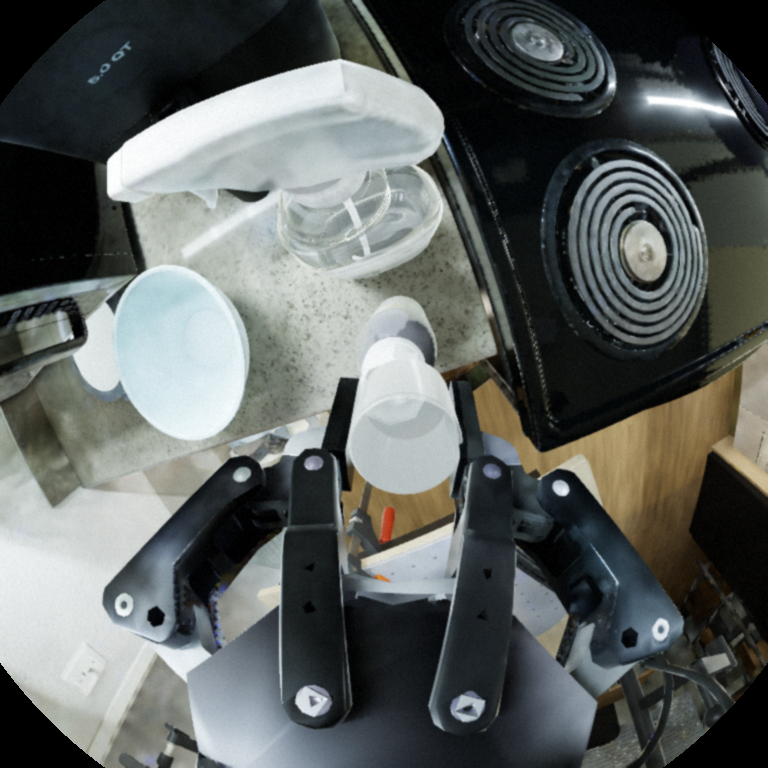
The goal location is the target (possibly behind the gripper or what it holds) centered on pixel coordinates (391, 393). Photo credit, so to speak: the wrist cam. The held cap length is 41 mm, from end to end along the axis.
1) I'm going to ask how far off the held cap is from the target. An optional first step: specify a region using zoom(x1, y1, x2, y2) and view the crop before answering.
zoom(290, 300, 490, 500)
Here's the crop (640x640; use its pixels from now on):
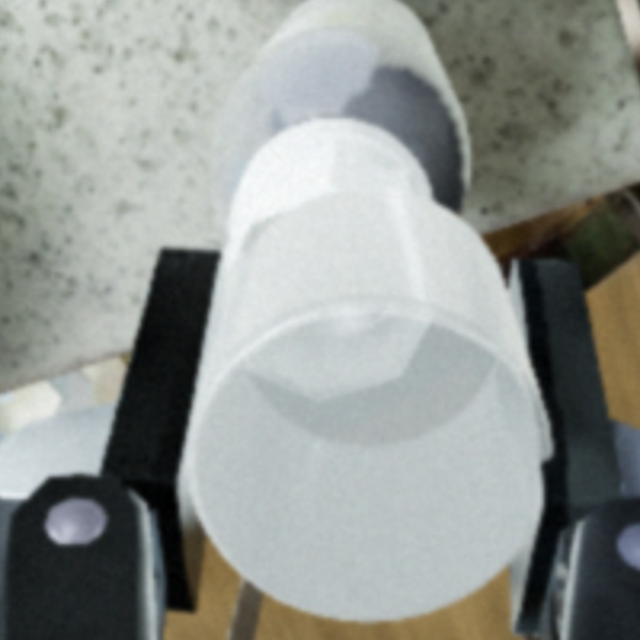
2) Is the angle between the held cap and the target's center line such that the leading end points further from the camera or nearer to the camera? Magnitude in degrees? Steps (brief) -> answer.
If it were straight, the held cap would be seen about 22° from end-on
It's seen about 19° from end-on
Its rear end leans 22 - 19 = 3° nearer to the camera, so its leading end points further from the camera
Answer: 3 degrees further
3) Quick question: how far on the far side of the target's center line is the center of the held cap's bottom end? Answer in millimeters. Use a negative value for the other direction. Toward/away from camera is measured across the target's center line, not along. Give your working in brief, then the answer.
Leading end at (369, 326), target at (324, 298)
Gap along the axis ≈ 4.4 mm
Pushed straight on, it lands at (369, 313)
Its miss has a component of 10.9 px further from the camera
Scale that way ≈ 7.16 px/mm
Offset = 10.9 / 7.16 = 1.5 mm
Answer: 1.5
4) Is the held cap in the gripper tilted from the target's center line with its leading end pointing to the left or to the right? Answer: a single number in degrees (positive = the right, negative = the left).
0
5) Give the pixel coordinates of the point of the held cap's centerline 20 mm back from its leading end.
(368, 387)
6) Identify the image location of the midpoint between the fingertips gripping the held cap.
(369, 310)
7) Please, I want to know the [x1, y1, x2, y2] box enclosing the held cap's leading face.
[228, 187, 509, 453]
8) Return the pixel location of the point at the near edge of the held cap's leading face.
(380, 187)
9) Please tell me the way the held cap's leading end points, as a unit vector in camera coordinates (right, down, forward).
[0.07, -0.28, 0.96]
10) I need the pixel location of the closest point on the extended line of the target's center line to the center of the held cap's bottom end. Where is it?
(322, 311)
